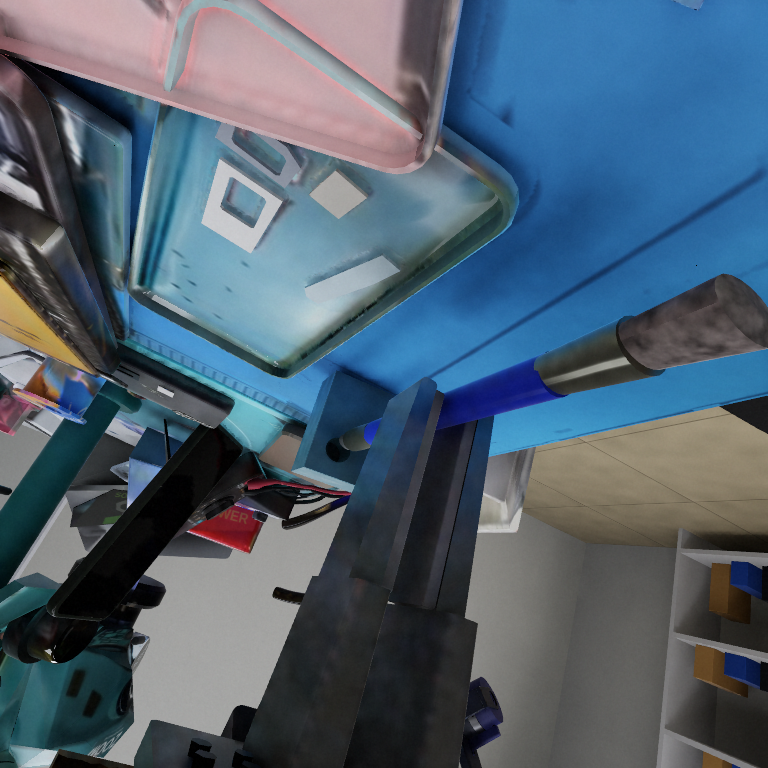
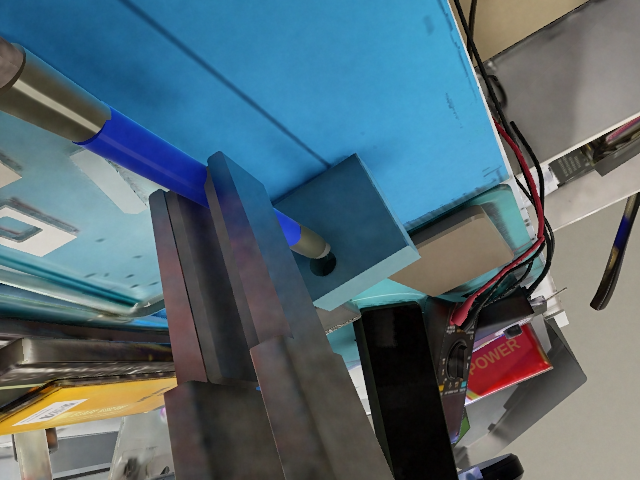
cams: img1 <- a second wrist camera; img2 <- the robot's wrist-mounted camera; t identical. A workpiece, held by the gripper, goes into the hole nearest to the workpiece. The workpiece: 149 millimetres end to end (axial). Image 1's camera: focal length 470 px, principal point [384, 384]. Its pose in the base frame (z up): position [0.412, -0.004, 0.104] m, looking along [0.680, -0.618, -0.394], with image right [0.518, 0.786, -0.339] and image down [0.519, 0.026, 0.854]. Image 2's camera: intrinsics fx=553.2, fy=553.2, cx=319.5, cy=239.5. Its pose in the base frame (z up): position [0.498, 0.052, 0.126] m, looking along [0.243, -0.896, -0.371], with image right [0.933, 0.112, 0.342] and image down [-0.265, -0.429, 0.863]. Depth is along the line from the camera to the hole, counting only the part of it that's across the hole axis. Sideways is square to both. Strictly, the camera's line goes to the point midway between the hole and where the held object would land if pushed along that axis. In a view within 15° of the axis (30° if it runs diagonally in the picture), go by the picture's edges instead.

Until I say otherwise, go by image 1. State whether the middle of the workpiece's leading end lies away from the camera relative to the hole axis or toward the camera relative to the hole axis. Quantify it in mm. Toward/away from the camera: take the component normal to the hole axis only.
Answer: 4.0 mm away

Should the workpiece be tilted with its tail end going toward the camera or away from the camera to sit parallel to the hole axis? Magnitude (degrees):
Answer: 1° away

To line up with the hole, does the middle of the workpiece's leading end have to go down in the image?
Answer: yes

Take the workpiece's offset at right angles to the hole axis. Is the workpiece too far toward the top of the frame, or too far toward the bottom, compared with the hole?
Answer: Too far toward the top
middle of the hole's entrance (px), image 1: [338, 449]
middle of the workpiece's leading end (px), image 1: [348, 442]
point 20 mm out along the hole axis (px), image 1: [356, 443]
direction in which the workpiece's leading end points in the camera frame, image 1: [-0.41, 0.22, 0.88]
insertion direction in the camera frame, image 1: [-0.41, 0.24, 0.88]
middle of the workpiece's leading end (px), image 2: [320, 250]
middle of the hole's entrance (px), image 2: [322, 263]
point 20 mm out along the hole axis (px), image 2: [300, 251]
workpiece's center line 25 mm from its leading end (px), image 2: [292, 234]
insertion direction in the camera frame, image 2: [0.38, 0.24, 0.90]
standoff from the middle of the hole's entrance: 3.2 mm
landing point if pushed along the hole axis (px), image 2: [323, 252]
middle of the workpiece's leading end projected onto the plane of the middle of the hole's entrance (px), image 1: [345, 443]
